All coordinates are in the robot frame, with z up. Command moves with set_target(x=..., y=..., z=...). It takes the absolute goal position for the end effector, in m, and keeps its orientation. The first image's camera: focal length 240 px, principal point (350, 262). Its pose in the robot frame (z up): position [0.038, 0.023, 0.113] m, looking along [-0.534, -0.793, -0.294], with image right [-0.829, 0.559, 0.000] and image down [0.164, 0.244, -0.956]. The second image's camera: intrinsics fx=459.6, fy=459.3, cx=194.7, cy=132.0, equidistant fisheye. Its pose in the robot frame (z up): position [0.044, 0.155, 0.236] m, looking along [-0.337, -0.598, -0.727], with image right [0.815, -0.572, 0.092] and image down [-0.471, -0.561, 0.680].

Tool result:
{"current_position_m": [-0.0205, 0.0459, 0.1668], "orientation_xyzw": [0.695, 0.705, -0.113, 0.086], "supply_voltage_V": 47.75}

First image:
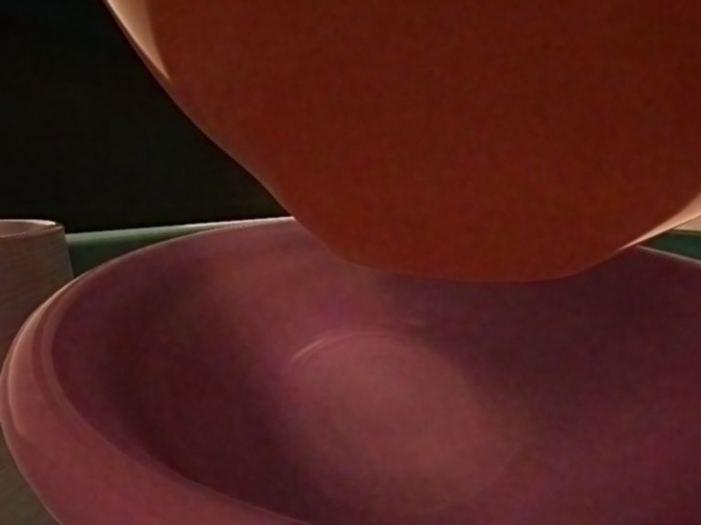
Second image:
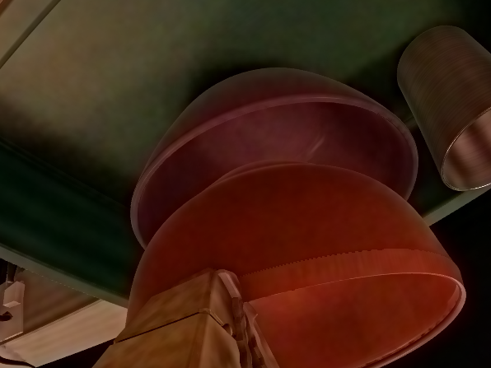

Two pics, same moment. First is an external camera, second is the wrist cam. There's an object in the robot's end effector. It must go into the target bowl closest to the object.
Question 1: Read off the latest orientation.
[0.695, 0.705, -0.113, 0.086]
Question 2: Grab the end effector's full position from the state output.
[-0.0205, 0.0459, 0.1668]
